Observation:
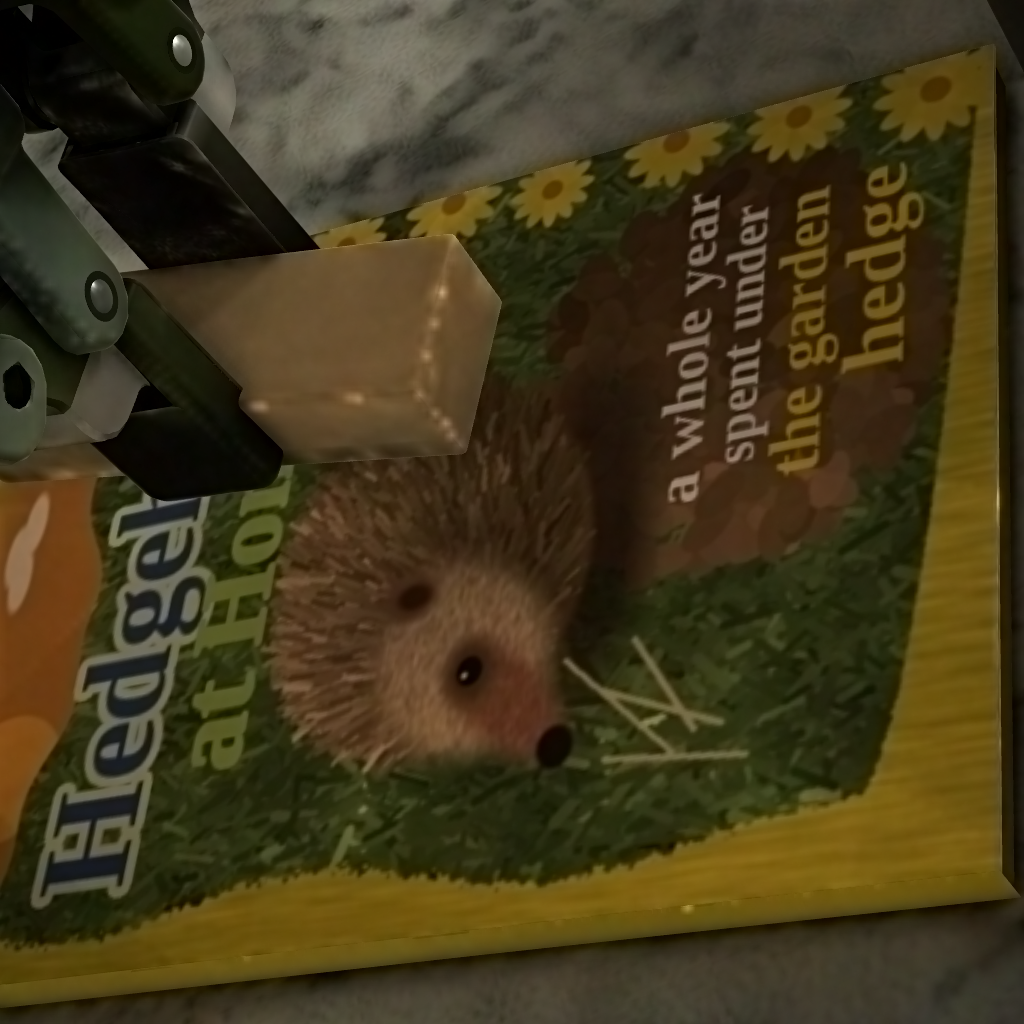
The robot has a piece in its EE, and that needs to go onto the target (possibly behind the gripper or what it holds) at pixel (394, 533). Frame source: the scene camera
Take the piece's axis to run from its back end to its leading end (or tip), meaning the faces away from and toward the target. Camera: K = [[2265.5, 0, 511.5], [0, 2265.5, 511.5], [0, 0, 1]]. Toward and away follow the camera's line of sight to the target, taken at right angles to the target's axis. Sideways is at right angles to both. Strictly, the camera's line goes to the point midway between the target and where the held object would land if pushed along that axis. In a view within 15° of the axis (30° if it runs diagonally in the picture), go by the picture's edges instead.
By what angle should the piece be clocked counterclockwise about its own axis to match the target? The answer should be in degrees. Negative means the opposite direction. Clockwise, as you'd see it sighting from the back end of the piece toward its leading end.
6.6

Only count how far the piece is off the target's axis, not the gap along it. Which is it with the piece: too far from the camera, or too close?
Too far from the camera, 3.2 mm.

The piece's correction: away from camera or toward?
Toward the camera.

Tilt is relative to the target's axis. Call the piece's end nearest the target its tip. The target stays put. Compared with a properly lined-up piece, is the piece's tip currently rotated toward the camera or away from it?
The tip is rotated 2.4° away from the camera.

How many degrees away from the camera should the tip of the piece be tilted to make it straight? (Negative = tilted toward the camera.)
-2.4°
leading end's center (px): x=246, y=397
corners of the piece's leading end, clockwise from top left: x=55, y=345, x=507, y=300, x=467, y=457, x=2, y=488
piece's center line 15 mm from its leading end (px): x=190, y=333
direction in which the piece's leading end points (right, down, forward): [0.41, 0.53, 0.75]
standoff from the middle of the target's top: 35.6 mm
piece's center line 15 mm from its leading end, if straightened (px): x=183, y=336
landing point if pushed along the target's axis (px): x=379, y=527
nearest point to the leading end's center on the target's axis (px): x=262, y=403
